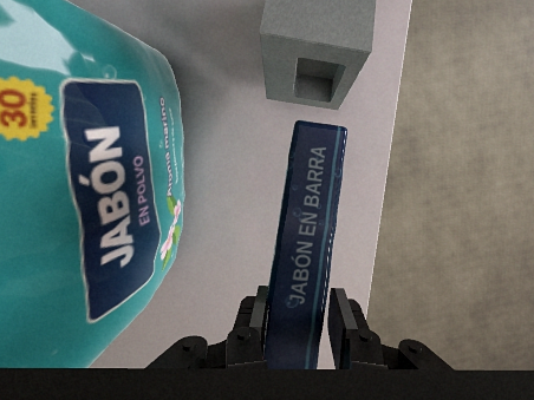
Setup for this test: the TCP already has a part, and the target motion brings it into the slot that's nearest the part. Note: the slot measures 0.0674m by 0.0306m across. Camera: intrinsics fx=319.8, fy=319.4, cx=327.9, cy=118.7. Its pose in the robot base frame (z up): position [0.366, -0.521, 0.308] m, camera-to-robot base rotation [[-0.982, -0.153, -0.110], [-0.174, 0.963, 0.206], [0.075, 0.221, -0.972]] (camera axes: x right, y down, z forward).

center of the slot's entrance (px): (316, 83)
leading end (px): (317, 128)
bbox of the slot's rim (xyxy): [292, 56, 347, 102]
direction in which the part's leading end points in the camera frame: [0.14, -0.98, 0.14]
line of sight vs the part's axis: 84°
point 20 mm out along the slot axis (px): (312, 110)
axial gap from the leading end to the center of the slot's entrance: 37 mm
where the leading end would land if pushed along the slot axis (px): (324, 72)
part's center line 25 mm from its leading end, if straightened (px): (311, 169)
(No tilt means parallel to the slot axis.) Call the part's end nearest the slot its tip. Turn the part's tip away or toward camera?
away
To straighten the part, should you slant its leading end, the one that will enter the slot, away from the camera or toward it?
away
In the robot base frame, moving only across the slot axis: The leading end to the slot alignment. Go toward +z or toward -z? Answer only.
-z
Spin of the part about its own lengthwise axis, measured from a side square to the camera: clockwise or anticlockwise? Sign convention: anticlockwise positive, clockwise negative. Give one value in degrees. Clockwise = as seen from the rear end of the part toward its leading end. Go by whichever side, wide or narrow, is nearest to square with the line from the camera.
-4
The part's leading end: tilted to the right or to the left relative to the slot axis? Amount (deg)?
1° right
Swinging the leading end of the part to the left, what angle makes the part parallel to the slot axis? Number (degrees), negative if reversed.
1
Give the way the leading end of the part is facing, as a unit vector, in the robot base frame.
[0.00, -0.94, -0.35]
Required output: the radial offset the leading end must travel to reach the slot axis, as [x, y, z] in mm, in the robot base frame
[3.3, 9.2, -16.2]
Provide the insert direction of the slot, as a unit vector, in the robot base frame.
[0.00, -0.87, -0.49]
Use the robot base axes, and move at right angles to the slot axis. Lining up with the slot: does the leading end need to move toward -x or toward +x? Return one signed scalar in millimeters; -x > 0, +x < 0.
-3
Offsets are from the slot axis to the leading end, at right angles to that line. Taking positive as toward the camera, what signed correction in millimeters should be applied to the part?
-18 mm
